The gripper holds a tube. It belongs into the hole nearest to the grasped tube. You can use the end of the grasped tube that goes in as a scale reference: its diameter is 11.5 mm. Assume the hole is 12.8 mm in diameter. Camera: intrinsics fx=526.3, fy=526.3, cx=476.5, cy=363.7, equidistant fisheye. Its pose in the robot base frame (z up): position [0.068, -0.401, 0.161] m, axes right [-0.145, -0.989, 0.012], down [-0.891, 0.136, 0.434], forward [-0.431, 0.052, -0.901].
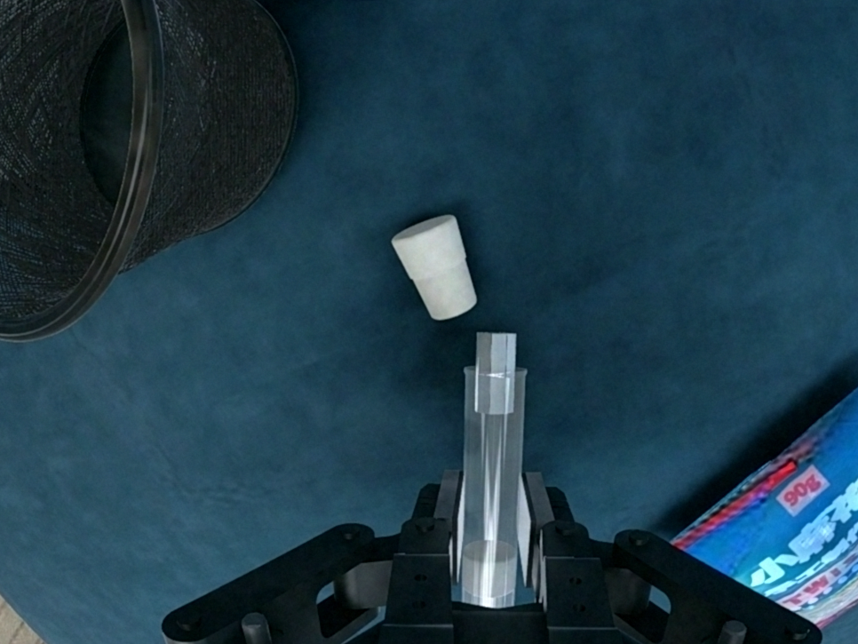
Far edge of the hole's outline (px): [452, 302]
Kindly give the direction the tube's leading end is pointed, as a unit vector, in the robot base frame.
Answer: [0.92, -0.16, -0.35]
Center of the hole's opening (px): [454, 308]
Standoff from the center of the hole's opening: 12 mm
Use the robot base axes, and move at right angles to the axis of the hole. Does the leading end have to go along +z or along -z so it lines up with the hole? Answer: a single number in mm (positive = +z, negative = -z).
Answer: 0
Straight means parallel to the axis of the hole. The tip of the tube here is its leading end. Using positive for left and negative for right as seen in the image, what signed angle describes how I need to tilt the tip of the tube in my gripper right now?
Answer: 22.0°
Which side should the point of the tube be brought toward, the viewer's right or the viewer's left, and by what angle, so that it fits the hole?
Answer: The viewer's left, 22.0°
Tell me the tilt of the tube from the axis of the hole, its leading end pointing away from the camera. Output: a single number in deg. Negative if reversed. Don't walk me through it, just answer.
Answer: 19.7
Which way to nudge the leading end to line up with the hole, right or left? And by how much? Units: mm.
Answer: 9 mm left
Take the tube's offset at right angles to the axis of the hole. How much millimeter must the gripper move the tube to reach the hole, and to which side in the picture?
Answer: 9 mm to the left
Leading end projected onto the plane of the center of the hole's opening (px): [483, 299]
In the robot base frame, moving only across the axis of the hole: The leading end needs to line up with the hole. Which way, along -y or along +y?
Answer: +y
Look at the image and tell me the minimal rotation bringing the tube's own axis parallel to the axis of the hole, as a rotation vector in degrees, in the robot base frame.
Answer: [4, -21, 20]
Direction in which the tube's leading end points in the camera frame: [0.02, -1.00, -0.09]
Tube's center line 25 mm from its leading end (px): [494, 412]
